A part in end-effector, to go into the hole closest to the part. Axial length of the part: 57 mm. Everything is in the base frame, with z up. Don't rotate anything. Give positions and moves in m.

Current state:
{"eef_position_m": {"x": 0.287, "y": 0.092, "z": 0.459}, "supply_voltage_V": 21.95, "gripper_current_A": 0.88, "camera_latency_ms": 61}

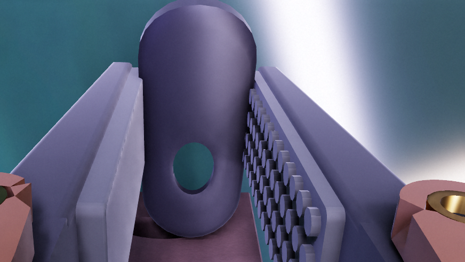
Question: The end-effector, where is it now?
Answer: {"x": 0.287, "y": 0.092, "z": 0.459}
